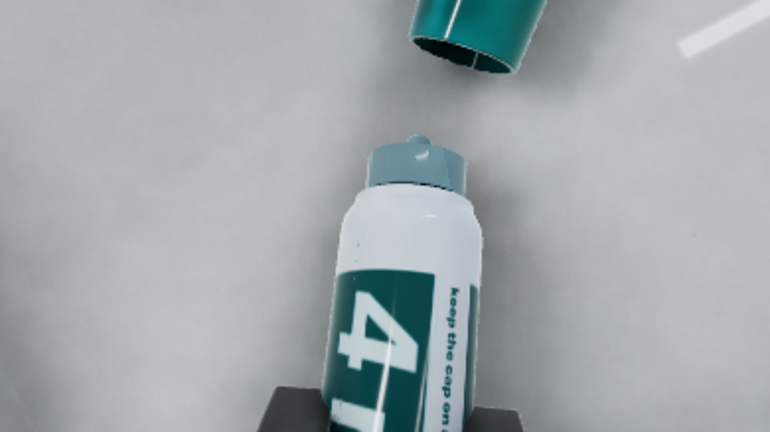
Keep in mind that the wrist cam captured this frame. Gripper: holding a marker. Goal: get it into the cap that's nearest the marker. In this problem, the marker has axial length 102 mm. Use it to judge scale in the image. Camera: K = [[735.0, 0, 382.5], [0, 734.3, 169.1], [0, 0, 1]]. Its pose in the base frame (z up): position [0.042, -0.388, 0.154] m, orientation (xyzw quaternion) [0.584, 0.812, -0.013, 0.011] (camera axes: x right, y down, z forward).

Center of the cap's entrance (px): (461, 56)
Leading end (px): (419, 135)
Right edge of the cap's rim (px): (511, 72)
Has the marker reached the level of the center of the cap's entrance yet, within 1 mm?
No
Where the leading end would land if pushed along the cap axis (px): (447, 52)
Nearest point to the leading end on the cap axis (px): (433, 139)
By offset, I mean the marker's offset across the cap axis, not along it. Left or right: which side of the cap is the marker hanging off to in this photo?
left
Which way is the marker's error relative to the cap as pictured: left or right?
Left
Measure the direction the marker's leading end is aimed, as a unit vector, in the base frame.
[-0.91, -0.22, -0.34]
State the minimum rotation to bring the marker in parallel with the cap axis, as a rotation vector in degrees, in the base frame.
[0, 20, -13]
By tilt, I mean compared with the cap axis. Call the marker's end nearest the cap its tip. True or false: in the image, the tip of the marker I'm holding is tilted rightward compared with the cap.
False
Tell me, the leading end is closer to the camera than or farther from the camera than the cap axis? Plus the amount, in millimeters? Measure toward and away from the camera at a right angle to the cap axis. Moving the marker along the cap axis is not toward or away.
0.4 mm farther
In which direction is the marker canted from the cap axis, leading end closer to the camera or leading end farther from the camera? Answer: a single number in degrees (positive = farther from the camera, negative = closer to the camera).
20.6
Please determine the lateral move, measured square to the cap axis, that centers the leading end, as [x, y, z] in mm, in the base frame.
[0.0, 1.9, 0.4]
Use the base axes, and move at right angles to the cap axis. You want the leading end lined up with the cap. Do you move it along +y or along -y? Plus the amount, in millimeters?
1.9 mm +y
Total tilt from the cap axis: 24.0°
